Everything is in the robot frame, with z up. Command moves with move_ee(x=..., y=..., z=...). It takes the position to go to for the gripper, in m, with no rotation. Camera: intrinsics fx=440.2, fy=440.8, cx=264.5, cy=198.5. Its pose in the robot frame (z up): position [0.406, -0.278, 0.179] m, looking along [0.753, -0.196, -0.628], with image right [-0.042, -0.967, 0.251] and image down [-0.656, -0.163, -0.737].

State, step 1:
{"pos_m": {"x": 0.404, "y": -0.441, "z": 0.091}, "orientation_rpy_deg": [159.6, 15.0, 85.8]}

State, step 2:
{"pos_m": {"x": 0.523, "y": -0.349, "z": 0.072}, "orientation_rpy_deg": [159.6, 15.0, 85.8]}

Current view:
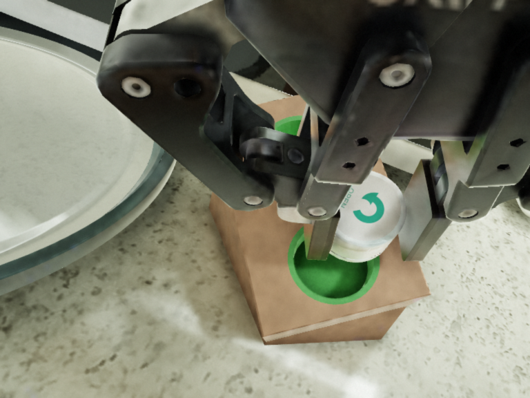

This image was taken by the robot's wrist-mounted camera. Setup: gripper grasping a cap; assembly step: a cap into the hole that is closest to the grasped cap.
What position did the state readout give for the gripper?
{"x": 0.523, "y": -0.349, "z": 0.072}
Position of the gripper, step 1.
{"x": 0.404, "y": -0.441, "z": 0.091}
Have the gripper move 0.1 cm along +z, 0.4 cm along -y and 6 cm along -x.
move_ee(x=0.463, y=-0.353, z=0.073)
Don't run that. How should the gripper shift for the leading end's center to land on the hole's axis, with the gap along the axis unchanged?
move_ee(x=0.513, y=-0.342, z=0.064)
